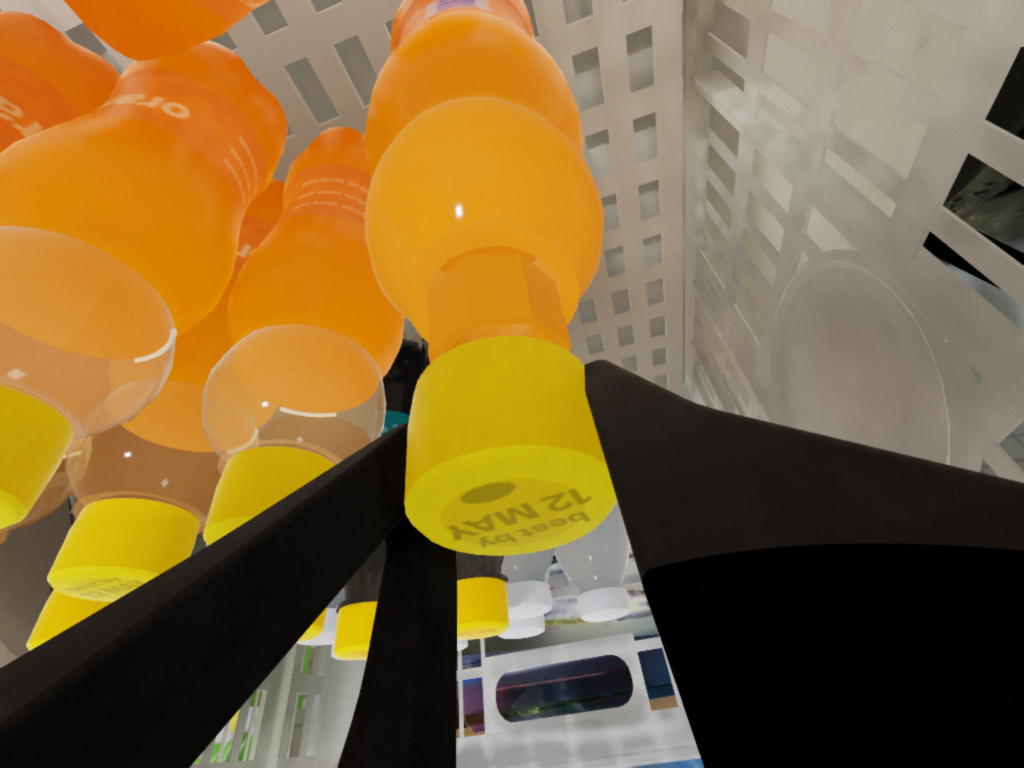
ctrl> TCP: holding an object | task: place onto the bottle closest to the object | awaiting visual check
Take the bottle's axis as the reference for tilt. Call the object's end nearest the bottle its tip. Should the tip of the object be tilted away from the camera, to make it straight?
No

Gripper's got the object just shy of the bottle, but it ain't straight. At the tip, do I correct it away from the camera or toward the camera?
Toward

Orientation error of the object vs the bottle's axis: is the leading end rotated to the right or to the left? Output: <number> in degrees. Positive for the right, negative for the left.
1

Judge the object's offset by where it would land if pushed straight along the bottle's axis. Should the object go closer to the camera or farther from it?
Closer

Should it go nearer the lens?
Yes
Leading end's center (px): [503, 402]
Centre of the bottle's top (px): [500, 369]
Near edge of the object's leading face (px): [496, 335]
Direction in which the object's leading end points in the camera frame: [-0.08, -0.73, 0.67]
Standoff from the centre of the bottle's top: 4.6 mm
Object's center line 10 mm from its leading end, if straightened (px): [510, 458]
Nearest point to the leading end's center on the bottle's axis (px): [503, 392]
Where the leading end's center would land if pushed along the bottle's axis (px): [501, 379]
